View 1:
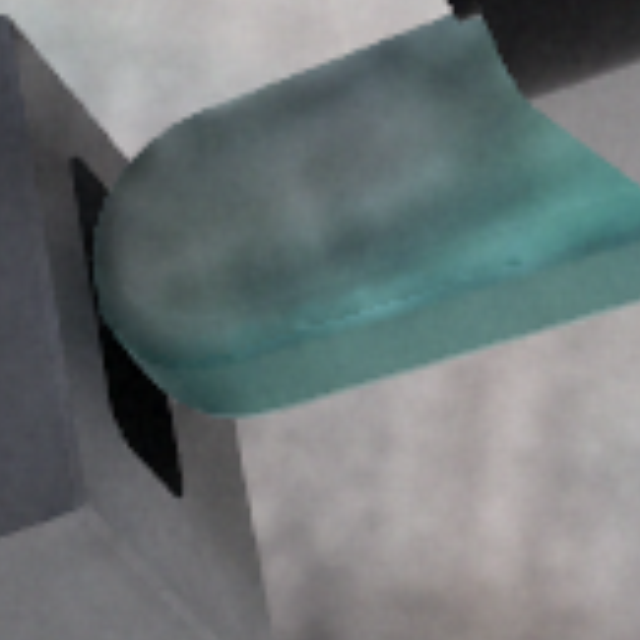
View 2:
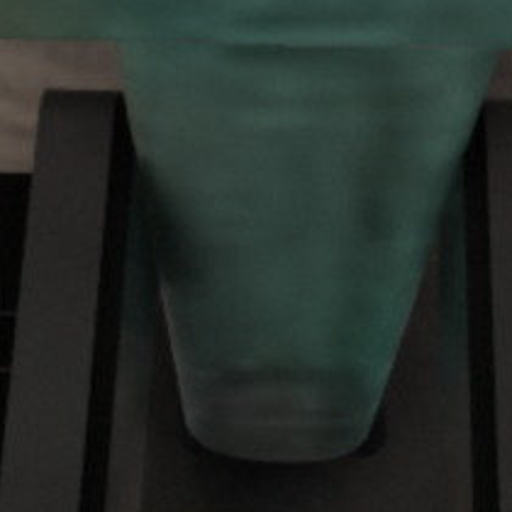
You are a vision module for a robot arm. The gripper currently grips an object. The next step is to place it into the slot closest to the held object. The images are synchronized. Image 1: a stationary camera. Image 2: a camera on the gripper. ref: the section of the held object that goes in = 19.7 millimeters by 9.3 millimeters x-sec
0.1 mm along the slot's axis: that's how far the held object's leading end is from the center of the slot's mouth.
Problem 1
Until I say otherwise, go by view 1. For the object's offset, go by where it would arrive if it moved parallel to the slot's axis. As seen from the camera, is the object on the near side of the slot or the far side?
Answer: near
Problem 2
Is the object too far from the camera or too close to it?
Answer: Too close to the camera, by 1 mm.
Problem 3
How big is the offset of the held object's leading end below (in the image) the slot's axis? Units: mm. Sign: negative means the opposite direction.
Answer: -1
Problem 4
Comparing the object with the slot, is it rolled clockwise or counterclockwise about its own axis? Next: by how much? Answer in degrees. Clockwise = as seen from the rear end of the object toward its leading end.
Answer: clockwise, 1°
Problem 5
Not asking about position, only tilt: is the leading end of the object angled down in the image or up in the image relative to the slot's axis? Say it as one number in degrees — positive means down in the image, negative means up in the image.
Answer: -1
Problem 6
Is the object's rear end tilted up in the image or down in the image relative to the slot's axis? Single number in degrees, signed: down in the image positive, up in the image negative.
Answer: 1
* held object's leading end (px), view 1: [116, 308]
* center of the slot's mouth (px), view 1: [127, 326]
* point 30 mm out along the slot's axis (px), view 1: [599, 153]
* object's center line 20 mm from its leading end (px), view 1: [431, 197]
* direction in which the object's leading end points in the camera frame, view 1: [-0.94, 0.31, 0.14]
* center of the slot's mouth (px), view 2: [282, 407]
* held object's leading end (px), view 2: [279, 423]
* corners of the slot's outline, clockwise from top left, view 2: [180, 358], [385, 360], [386, 457], [177, 455]
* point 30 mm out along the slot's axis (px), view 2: [285, 287]
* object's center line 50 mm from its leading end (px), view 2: [294, 198]
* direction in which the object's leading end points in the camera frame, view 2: [-0.03, 0.34, 0.94]
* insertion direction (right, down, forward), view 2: [-0.01, 0.34, 0.94]
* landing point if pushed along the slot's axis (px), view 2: [279, 423]
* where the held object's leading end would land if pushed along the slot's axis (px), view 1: [114, 308]
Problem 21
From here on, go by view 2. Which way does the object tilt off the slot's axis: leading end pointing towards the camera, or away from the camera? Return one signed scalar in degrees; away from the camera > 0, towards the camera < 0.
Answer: 0
